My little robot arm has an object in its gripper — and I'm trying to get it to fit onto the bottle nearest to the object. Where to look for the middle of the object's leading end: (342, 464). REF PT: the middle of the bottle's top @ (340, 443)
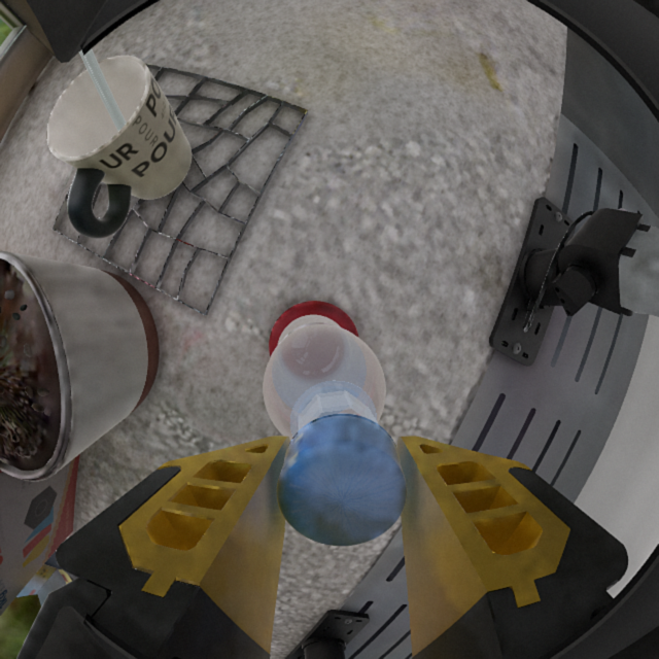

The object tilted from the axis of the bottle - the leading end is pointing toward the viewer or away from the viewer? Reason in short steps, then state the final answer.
If it were straight, the object would be seen about 30° from end-on
It's seen about 28° from end-on
Its back end leans 30 - 28 = 2° toward the viewer, so its leading end points away from the viewer
Answer: away
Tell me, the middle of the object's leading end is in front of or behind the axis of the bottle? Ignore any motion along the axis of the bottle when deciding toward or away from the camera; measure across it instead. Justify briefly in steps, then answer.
Leading end at (342, 464), bottle at (340, 443)
Gap along the axis ≈ 10.4 mm
Pushed straight on, it lands at (337, 449)
Its miss has a component of 4.6 px away from the viewer
Scale that way ≈ 2.82 px/mm
Offset = 4.6 / 2.82 = 1.6 mm
Answer: behind
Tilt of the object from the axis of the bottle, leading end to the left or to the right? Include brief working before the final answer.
Leading end at (342, 464)
10 mm back along its center line: (341, 482)
If it were straight, that would be at (347, 482)
The difference has a component of 4.9 px to the left
At about 3.92 px/mm, that's 4.9 / 3.92 = 1.3 mm
Its back end leans asin(1.3 / 10) = 7° that way, so its leading end points to the right
Answer: right
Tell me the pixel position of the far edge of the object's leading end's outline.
(354, 508)
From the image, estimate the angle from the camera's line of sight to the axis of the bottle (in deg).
26°
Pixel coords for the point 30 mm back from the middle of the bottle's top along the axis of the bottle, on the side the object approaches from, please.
(355, 496)
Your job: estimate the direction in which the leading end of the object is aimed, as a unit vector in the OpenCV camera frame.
[0.04, -0.07, 1.00]
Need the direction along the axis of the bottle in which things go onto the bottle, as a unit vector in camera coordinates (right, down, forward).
[-0.09, -0.08, 0.99]
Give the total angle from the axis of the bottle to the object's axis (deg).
8°
